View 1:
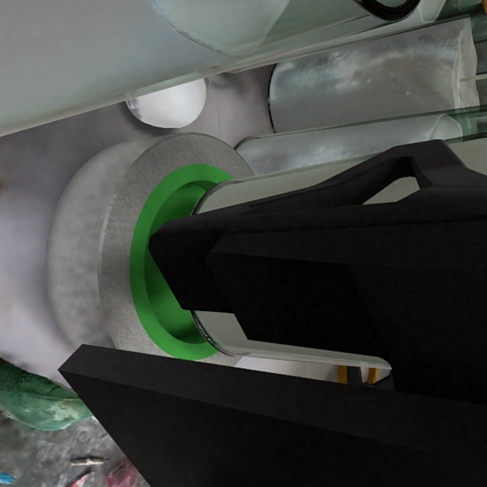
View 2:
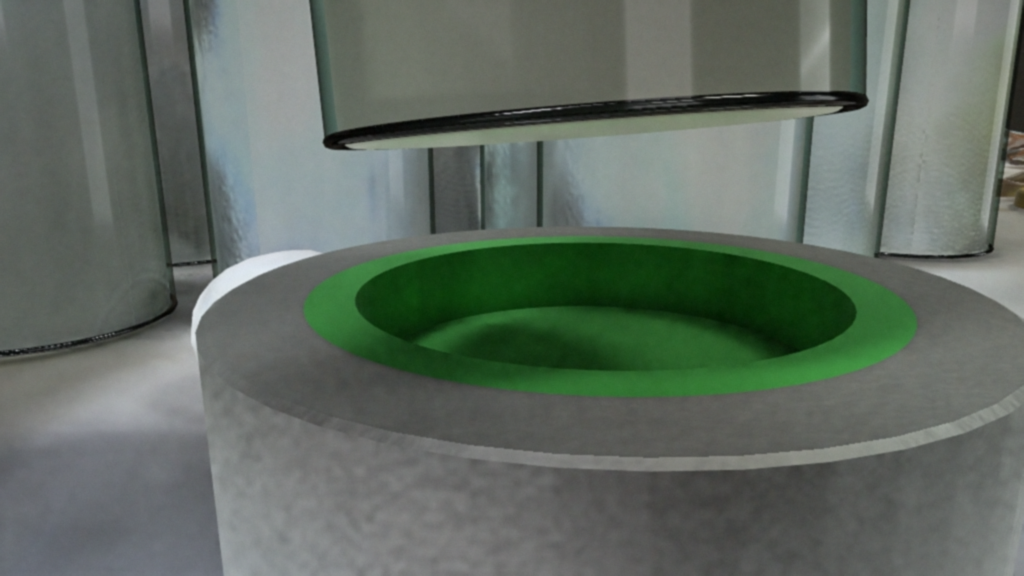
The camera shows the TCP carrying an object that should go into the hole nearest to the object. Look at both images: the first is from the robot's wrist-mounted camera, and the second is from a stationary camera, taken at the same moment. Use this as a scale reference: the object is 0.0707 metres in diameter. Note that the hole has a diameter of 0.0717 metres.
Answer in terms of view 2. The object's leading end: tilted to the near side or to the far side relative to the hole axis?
near side

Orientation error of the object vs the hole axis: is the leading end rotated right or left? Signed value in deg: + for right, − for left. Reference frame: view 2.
+4

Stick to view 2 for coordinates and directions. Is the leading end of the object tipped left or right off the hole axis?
right

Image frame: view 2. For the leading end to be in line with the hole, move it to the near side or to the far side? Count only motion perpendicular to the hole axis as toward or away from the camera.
far side

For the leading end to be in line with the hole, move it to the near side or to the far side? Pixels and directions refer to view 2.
far side

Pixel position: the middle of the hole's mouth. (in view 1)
(206, 261)

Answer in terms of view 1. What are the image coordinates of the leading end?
(241, 267)

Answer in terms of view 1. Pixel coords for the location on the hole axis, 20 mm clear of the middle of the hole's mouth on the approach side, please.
(242, 264)

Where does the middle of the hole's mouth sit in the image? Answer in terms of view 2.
(596, 286)

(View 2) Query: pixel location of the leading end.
(585, 132)

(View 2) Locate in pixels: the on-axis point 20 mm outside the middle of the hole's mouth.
(599, 153)

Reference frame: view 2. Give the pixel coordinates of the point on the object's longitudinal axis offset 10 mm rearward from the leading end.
(581, 58)

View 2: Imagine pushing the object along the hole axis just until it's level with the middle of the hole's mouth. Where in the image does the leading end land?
(582, 293)

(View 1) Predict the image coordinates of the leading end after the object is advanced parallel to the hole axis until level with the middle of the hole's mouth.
(198, 264)
